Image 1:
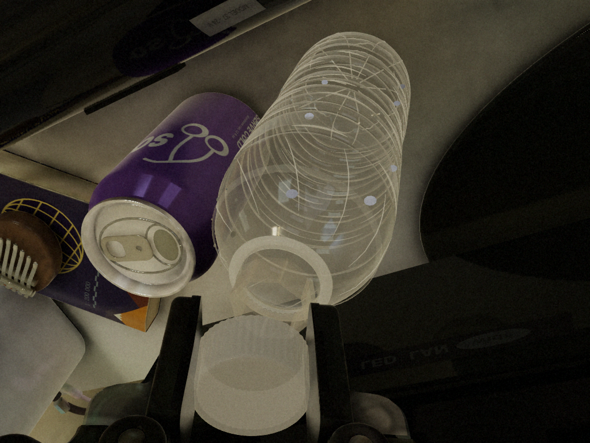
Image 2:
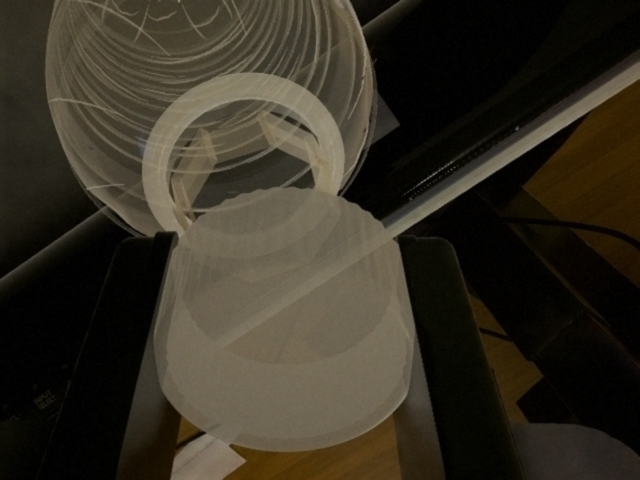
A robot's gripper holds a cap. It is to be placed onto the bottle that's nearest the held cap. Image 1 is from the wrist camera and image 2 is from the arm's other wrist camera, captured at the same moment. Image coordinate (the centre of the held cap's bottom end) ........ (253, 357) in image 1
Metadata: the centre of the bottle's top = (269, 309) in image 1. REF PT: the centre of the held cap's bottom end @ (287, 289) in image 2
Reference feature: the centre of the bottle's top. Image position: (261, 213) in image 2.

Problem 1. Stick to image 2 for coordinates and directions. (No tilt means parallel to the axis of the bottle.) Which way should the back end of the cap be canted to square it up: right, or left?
It should be canted right.
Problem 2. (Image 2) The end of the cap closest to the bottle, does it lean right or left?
It leans right.
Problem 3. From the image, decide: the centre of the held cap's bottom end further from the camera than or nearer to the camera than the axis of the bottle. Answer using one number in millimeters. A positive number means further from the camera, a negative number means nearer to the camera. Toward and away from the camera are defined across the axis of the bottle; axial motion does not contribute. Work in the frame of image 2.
0
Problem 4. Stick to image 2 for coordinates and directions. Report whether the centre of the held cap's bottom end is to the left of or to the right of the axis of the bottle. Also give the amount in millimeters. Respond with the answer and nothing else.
0 mm
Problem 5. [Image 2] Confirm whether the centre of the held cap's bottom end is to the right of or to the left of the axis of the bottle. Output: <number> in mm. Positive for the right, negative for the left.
0
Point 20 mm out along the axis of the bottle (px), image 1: (250, 362)
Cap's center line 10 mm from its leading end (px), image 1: (251, 388)
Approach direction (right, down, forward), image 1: [0.21, -0.54, 0.82]
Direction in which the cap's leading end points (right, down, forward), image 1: [-0.02, -0.54, 0.84]
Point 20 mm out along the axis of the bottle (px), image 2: (293, 297)
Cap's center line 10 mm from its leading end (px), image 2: (287, 346)
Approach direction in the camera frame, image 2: [-0.26, -0.53, 0.81]
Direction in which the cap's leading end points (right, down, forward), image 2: [-0.03, -0.57, 0.82]
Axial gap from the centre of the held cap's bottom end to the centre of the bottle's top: 18 mm
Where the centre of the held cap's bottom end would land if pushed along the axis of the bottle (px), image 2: (259, 214)
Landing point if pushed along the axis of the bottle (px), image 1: (270, 309)
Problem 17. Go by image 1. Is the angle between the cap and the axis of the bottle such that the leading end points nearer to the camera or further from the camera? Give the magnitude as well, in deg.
Further, 4°
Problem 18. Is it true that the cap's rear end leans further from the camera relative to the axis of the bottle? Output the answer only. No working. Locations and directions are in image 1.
No
